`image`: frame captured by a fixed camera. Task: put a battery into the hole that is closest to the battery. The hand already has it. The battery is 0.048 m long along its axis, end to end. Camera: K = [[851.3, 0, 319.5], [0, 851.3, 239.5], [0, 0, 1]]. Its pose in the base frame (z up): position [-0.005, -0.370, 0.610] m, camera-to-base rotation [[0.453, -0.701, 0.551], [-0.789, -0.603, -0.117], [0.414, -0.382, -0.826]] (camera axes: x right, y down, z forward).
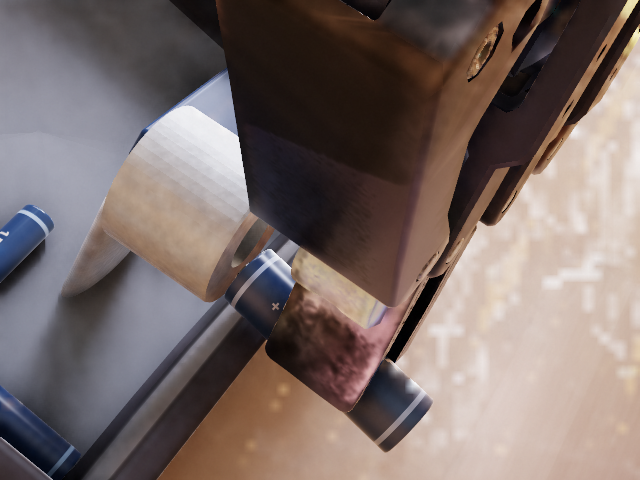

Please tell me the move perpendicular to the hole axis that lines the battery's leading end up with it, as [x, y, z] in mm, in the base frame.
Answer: [8.4, -1.1, -1.2]
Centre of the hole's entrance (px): (251, 239)
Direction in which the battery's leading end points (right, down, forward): [-0.73, -0.66, 0.18]
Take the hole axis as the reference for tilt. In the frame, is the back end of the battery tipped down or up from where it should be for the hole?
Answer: down
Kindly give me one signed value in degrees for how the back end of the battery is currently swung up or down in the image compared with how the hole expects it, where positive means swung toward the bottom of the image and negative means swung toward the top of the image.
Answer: +9°
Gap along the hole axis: 3.4 mm
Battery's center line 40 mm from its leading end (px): (381, 400)
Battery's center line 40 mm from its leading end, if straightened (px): (399, 377)
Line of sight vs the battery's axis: 77 deg
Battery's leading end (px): (243, 270)
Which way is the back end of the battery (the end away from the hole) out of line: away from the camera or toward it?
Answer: Toward it
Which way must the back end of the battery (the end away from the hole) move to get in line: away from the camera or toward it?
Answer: Away from the camera
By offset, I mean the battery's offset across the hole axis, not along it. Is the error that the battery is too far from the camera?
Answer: No
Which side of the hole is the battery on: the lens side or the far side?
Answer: the lens side
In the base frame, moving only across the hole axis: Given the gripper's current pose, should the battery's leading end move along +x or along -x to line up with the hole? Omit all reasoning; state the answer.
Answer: +x
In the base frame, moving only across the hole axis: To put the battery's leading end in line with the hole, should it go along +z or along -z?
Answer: -z
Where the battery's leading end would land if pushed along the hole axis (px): (230, 261)
